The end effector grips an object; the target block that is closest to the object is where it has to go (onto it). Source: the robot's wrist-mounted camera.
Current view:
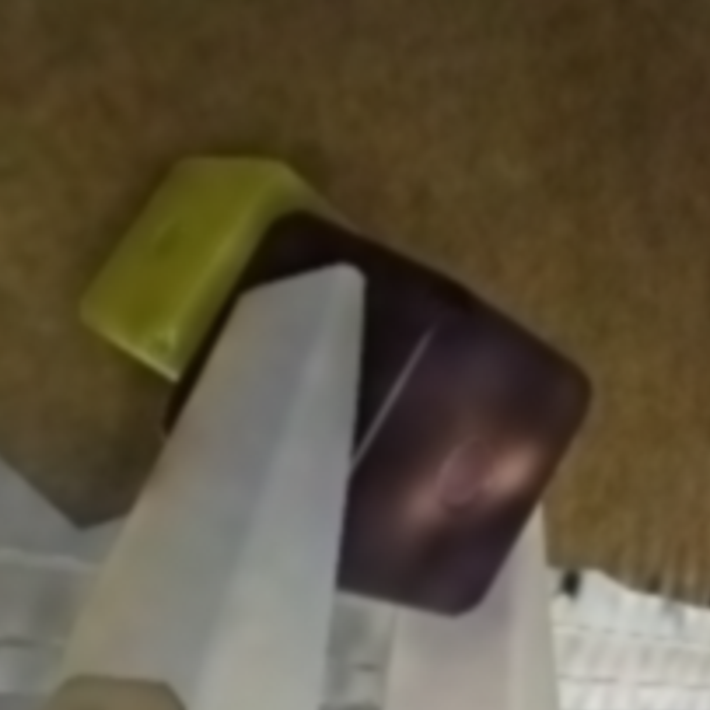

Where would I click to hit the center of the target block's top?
(296, 311)
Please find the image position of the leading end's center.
(300, 353)
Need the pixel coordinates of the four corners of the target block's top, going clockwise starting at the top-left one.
(279, 157), (414, 280), (313, 454), (153, 349)
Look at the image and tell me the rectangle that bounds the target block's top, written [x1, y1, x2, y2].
[153, 157, 414, 454]
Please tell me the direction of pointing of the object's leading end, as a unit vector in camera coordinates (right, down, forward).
[-0.56, -0.30, 0.77]
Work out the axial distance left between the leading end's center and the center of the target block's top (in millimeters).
7 mm
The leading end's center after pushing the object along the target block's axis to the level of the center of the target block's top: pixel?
(274, 344)
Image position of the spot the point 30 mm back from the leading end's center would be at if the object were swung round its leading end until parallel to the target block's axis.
(438, 402)
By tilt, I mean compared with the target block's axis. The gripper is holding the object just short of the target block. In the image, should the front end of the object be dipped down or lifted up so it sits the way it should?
down
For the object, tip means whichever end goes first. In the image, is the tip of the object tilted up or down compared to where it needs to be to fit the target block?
up
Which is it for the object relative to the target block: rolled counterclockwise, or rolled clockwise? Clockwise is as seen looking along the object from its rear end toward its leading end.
Counterclockwise
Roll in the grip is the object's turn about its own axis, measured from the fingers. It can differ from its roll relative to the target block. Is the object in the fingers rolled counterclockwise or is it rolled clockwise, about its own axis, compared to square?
Counterclockwise
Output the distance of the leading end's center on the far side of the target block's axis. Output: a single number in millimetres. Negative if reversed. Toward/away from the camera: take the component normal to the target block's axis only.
-2
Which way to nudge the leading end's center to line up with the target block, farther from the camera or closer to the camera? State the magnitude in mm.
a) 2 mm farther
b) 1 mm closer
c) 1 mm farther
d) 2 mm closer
a
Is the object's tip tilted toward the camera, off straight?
Yes.
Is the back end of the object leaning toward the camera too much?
No
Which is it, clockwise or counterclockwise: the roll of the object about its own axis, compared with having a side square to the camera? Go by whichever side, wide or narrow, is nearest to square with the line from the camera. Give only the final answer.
Counterclockwise
